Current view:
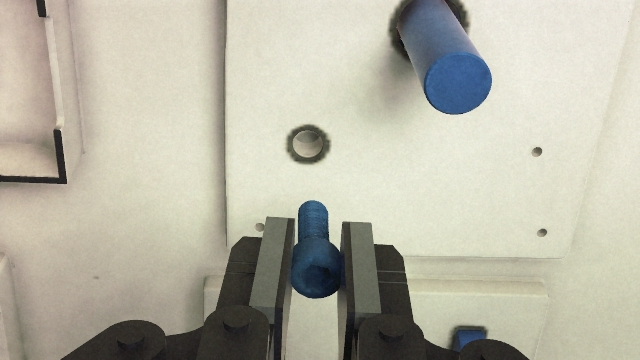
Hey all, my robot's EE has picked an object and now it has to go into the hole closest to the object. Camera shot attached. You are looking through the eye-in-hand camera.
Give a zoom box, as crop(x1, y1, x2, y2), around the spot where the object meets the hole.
crop(180, 90, 400, 310)
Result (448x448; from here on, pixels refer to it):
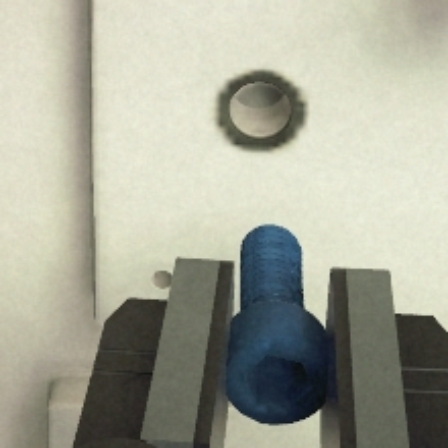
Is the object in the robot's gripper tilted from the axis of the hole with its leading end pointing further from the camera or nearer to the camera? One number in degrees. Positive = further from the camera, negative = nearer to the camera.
0
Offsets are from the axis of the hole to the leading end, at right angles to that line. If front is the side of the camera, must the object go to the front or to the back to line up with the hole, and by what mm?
To the front, 2.9 mm.
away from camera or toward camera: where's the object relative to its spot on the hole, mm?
away from camera, 2.9 mm
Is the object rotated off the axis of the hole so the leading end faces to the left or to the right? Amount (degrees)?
1° right
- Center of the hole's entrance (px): (260, 111)
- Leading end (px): (271, 250)
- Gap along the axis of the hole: 33.1 mm
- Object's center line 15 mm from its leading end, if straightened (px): (275, 317)
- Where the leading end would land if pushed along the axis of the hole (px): (262, 129)
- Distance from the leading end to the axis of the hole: 2.9 mm
